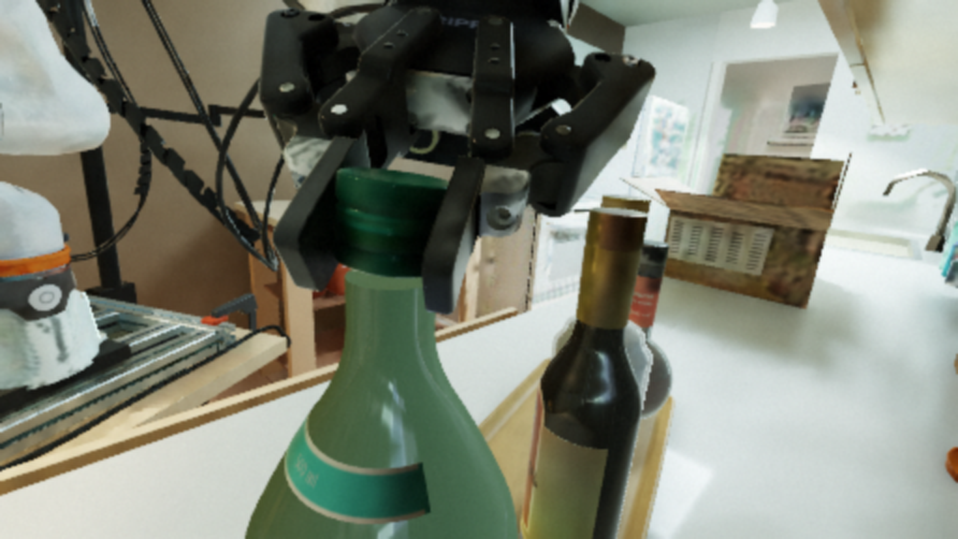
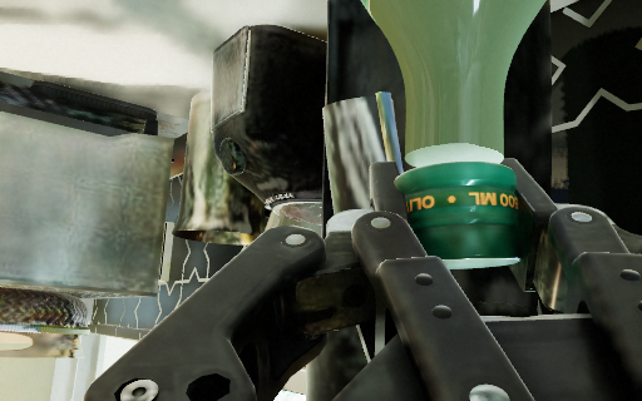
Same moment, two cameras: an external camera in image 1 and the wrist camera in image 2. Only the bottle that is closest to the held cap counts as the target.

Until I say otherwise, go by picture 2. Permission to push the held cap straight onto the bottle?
Not yet. Swing the held cap's back end 4° to the left, pivoting on its leading end. Then slide it straight on.
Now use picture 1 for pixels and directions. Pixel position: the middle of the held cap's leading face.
x=391, y=260
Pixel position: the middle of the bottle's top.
x=391, y=275
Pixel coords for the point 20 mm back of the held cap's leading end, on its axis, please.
x=398, y=188
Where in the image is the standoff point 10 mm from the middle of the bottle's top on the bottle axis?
x=392, y=240
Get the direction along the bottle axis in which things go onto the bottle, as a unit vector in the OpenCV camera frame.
[-0.07, 0.96, 0.27]
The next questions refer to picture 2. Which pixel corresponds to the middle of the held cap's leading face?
x=452, y=175
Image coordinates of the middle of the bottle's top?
x=453, y=159
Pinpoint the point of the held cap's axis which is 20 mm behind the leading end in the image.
x=458, y=252
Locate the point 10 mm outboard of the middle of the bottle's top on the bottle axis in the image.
x=453, y=196
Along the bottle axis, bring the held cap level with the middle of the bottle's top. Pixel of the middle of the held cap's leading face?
x=453, y=159
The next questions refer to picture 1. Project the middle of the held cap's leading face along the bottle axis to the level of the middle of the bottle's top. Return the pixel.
x=391, y=275
